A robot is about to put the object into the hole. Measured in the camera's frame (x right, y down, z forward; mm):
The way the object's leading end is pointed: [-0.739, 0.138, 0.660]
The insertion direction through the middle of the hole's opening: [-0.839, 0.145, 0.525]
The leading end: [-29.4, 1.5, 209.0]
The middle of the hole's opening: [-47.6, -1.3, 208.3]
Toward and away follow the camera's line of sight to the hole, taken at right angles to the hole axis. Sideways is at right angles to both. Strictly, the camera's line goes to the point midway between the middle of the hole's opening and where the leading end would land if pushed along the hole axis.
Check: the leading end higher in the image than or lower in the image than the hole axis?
Lower
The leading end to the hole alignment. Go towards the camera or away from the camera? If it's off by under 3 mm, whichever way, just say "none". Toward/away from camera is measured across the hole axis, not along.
Towards
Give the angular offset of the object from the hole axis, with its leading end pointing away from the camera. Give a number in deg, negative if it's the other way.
10
